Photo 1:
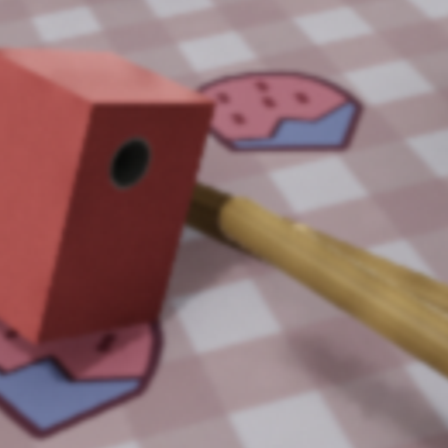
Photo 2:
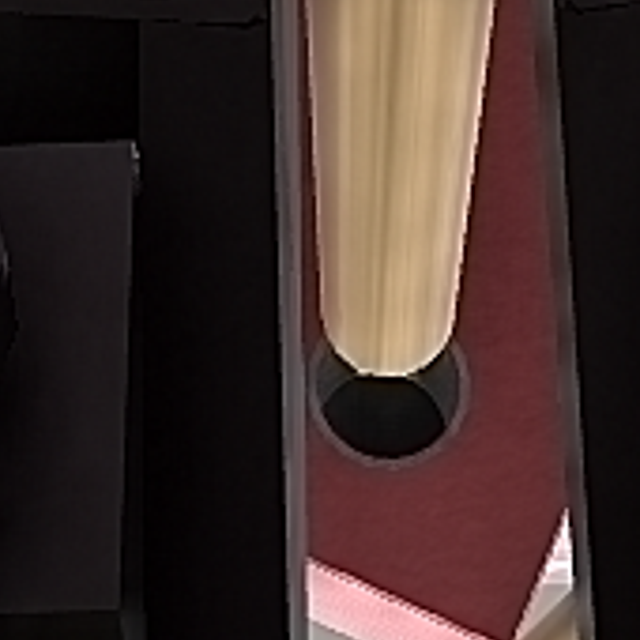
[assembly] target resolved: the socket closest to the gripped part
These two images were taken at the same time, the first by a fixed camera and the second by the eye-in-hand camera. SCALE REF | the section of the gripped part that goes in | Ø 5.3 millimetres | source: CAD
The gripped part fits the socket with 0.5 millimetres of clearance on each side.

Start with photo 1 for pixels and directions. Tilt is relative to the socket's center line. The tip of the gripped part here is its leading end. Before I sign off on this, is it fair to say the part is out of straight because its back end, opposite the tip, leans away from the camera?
Yes

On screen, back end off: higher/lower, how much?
Lower, 2.8°

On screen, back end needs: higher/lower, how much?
Higher, 2.8°

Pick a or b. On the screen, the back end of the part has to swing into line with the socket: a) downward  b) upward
b
